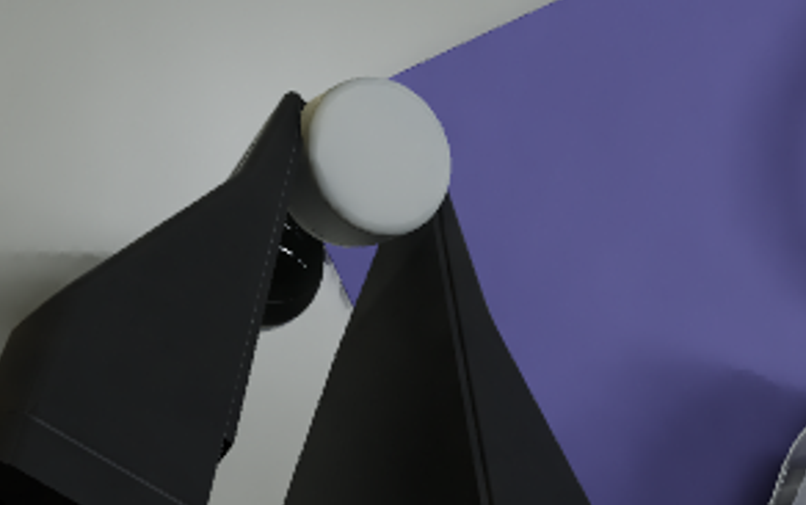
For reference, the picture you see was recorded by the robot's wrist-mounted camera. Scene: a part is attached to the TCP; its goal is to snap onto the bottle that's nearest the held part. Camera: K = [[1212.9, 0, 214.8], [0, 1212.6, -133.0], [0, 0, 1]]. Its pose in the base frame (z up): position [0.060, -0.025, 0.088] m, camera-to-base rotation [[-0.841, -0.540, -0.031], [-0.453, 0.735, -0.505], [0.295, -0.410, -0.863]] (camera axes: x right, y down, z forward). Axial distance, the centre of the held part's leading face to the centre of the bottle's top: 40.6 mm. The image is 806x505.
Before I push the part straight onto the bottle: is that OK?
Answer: Not yet. Move the part 7.0 mm down in the image and 2.6 mm farther from the camera. Then push it straight on.
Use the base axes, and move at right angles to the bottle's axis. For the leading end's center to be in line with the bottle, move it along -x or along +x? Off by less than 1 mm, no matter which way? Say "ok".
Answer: -x
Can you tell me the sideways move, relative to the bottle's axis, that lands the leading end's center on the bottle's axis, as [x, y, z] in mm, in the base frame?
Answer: [-7.1, 2.1, 0.0]
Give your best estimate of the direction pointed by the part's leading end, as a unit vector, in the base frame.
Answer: [0.00, -0.01, -1.00]
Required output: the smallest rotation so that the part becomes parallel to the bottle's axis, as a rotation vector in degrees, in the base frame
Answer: [0, 0, 0]
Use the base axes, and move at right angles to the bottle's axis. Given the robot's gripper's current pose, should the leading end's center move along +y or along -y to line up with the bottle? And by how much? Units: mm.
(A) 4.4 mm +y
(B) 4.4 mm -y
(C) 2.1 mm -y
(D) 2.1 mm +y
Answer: D
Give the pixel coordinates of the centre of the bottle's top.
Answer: (281, 250)
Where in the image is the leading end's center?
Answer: (342, 171)
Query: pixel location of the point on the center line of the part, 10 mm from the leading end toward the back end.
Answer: (371, 157)
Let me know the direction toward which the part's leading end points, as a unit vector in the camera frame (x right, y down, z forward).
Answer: [-0.29, 0.41, 0.87]
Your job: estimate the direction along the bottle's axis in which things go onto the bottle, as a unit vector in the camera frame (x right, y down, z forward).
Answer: [-0.30, 0.41, 0.86]
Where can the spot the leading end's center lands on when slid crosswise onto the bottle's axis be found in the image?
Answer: (378, 211)
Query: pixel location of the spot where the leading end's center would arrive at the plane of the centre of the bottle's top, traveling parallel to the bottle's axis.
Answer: (251, 217)
